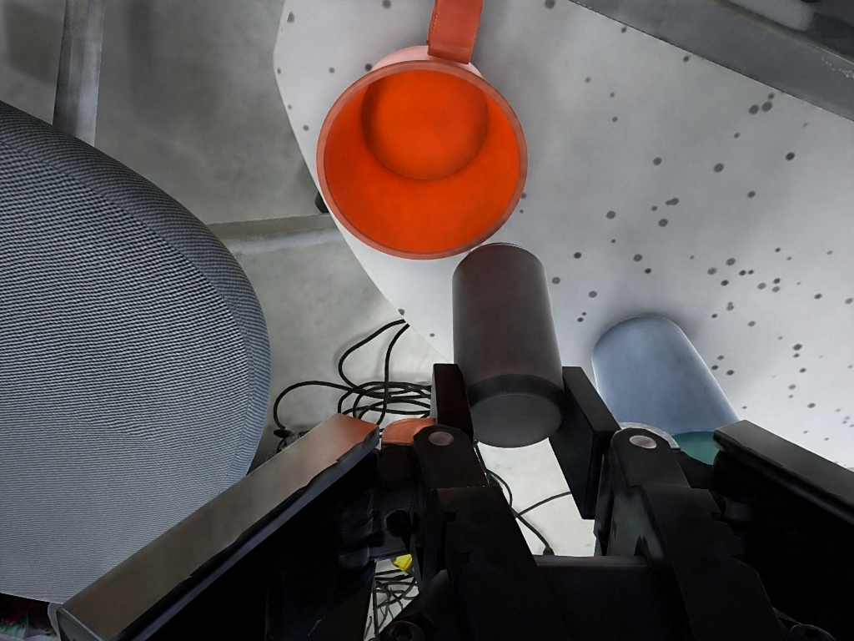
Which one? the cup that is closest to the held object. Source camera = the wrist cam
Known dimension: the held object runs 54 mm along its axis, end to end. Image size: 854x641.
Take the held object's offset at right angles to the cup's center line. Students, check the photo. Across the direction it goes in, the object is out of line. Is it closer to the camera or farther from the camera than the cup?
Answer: Farther
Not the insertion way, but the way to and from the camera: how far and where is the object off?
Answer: 33 mm too far from the camera
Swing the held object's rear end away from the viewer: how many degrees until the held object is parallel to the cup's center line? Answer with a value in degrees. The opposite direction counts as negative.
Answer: -8.6
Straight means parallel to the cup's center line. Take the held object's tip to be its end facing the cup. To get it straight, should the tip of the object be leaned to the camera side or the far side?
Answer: Lean it 8.6° to the far side.
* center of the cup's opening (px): (421, 171)
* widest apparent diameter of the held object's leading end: 83 px
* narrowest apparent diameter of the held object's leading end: 61 px
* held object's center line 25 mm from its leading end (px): (503, 334)
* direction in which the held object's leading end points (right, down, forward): [0.01, -0.72, 0.69]
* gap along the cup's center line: 3 mm
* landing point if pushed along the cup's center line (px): (497, 267)
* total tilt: 8.6 degrees
